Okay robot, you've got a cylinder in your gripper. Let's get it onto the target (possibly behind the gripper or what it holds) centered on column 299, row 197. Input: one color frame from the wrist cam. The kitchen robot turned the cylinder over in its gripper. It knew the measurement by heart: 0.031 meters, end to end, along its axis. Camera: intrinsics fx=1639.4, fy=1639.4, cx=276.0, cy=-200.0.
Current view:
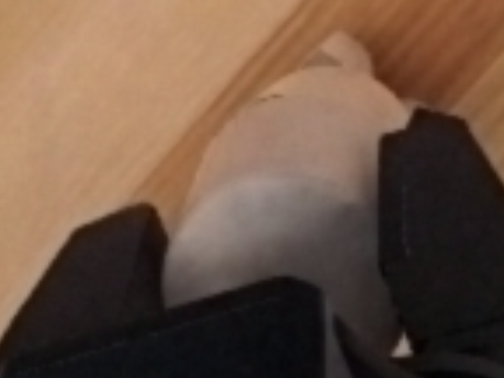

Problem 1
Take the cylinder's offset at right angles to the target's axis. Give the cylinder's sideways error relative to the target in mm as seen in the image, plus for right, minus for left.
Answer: +2 mm
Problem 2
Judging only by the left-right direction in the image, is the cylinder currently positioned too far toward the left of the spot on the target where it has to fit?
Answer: No
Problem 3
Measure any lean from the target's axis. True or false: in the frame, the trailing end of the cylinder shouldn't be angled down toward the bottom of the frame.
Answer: True
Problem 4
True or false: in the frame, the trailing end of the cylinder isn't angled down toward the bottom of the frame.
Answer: False
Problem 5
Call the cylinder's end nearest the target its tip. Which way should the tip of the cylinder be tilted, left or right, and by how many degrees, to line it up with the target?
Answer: Right, 4 degrees
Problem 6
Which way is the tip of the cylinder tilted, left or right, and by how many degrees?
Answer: Left, 4 degrees
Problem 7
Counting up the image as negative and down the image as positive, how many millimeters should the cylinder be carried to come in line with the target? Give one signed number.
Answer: +1 mm
